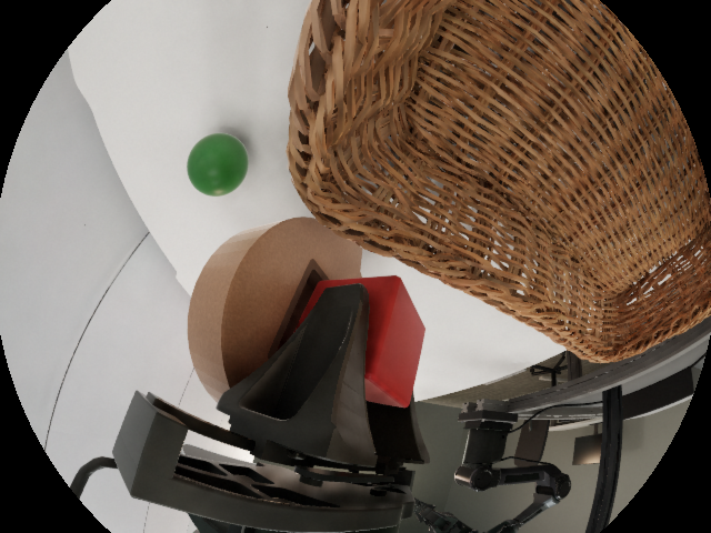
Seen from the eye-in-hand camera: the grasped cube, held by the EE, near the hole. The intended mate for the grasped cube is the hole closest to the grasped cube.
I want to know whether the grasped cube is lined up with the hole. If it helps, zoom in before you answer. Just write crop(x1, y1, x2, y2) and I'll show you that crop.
crop(200, 250, 460, 510)
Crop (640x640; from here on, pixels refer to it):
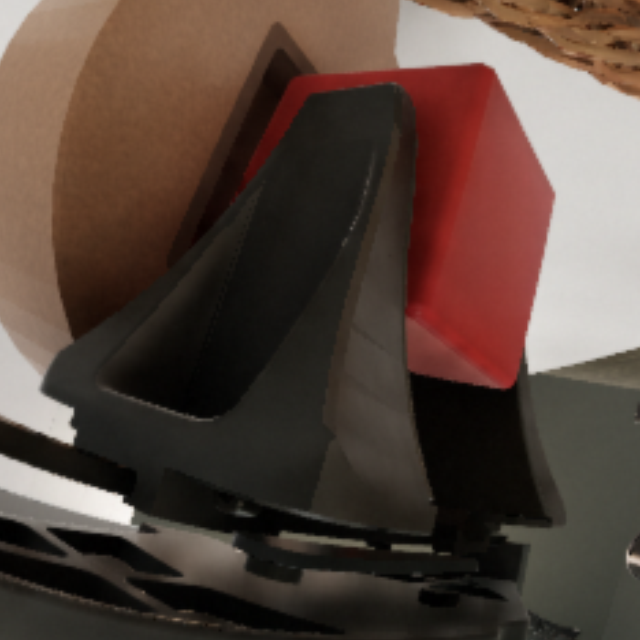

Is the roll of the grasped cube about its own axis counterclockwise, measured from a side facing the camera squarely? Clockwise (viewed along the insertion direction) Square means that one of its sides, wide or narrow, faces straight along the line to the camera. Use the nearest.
No

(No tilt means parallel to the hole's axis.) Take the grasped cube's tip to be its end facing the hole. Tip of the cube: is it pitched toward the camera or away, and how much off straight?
Away, 5°

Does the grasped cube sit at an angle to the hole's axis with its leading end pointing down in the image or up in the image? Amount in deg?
Down, 1°

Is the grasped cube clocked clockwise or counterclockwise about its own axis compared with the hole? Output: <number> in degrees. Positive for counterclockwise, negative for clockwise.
-4

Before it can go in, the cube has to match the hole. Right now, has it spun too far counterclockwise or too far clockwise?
clockwise

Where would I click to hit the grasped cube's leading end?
[307, 221]

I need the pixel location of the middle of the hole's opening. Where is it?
[296, 199]

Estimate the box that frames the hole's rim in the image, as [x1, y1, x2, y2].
[185, 42, 371, 334]

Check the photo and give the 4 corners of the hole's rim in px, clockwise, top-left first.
[278, 42], [371, 158], [315, 334], [185, 256]

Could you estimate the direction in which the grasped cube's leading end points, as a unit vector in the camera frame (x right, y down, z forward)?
[-0.84, 0.09, 0.53]

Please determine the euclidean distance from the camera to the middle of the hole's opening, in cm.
14.7 cm

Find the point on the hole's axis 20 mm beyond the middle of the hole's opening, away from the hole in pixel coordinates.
[369, 206]
